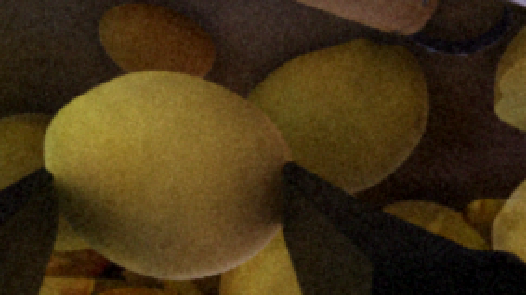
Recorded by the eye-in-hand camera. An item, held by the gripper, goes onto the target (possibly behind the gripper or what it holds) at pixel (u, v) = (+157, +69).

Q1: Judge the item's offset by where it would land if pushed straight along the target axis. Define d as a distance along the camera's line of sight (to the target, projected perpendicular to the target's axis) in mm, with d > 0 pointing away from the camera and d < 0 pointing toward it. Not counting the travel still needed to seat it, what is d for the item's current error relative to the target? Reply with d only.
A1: -5.5
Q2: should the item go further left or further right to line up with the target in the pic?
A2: further left
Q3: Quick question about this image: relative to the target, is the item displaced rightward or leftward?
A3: It's displaced rightward.
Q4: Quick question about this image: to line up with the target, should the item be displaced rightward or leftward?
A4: It should be displaced leftward.
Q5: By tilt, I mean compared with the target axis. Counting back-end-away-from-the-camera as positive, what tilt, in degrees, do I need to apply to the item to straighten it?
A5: 10.7 degrees
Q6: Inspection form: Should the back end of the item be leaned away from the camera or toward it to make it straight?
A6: The back end should be leaned 10.7° away from the camera.
